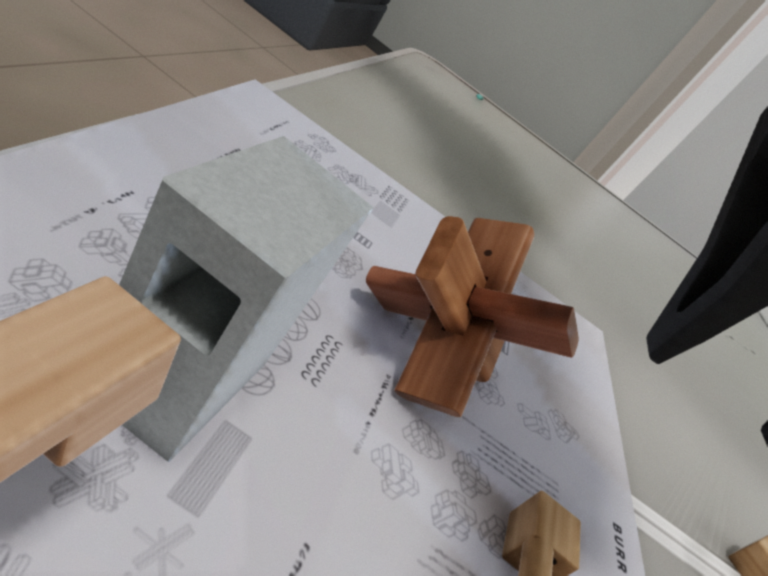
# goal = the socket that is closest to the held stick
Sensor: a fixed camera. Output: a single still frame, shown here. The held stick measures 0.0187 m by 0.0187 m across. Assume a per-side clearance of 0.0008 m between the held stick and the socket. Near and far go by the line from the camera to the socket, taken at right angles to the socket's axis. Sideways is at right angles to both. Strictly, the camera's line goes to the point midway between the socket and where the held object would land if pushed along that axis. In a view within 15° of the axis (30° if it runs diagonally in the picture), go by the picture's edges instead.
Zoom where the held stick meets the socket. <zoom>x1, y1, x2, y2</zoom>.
<zoom>0, 60, 440, 500</zoom>
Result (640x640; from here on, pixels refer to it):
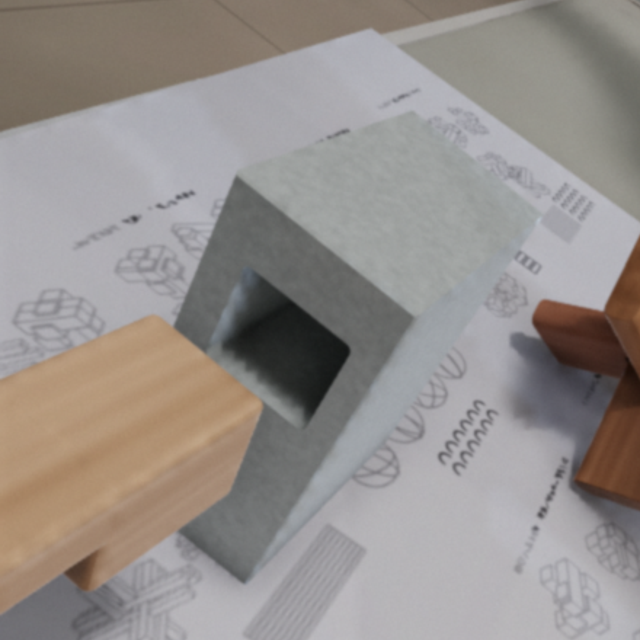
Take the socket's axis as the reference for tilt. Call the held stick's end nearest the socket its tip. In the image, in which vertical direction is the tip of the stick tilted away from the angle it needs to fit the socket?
Down
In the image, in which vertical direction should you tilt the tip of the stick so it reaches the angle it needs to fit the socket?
Up
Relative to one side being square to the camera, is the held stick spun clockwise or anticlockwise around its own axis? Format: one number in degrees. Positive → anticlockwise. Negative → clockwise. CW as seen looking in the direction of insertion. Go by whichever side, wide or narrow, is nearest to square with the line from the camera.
+27
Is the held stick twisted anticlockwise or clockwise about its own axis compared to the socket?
anticlockwise
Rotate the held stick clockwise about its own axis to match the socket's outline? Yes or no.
yes
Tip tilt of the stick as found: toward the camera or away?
As found, the tip is tilted 4° toward the camera.
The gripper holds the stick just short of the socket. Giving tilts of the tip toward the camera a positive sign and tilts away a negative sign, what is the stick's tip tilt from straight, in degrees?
+4°
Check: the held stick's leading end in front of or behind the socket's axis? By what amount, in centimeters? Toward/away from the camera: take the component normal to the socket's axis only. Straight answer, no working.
0.5 cm in front
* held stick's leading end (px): (195, 404)
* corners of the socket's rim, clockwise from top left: (245, 263), (353, 349), (302, 432), (204, 354)
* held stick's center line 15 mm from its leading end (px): (90, 464)
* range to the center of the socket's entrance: 13.0 cm
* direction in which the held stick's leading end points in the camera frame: [0.41, -0.38, 0.83]
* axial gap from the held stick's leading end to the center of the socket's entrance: 2.1 cm
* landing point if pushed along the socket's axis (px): (295, 337)
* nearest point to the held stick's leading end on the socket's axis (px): (174, 419)
